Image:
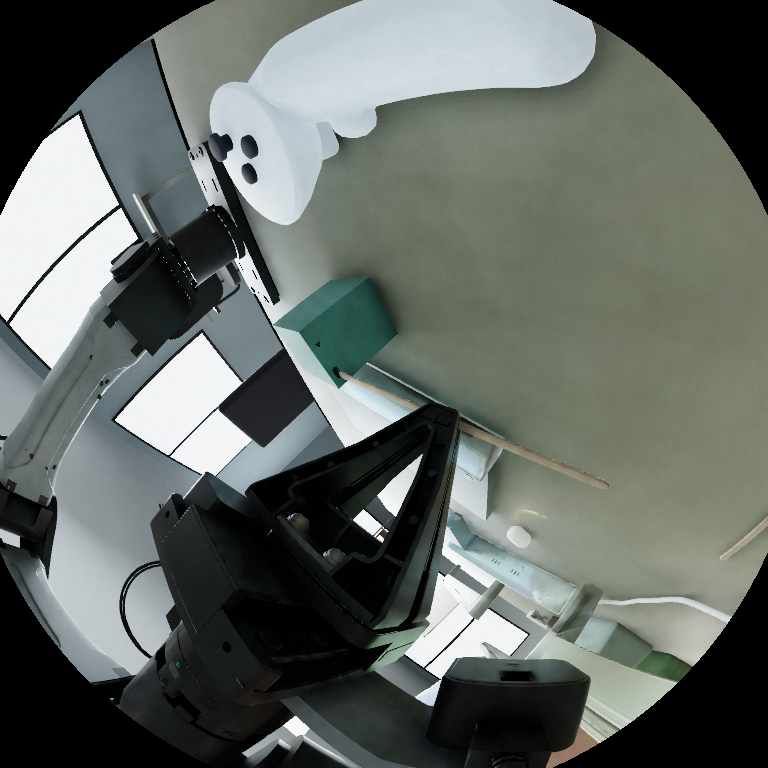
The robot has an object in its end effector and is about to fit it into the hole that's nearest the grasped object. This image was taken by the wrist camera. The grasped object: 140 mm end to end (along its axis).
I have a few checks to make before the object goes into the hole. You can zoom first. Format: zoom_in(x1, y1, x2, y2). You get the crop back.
zoom_in(290, 340, 390, 440)
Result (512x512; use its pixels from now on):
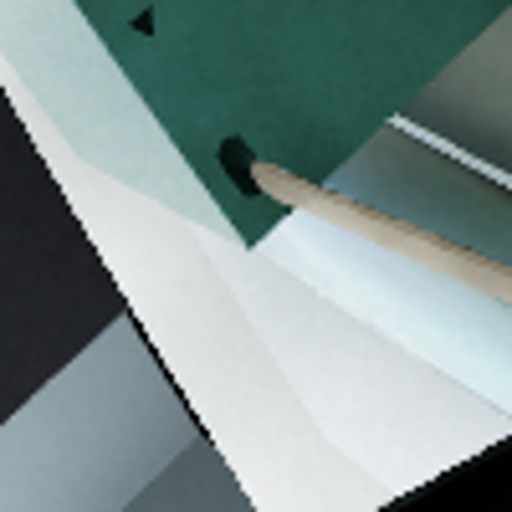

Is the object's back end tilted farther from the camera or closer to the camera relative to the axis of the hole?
Farther
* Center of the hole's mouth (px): (242, 166)
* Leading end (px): (256, 174)
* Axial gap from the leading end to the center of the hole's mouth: 3 mm
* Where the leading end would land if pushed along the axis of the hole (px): (242, 168)
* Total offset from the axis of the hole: 0 mm
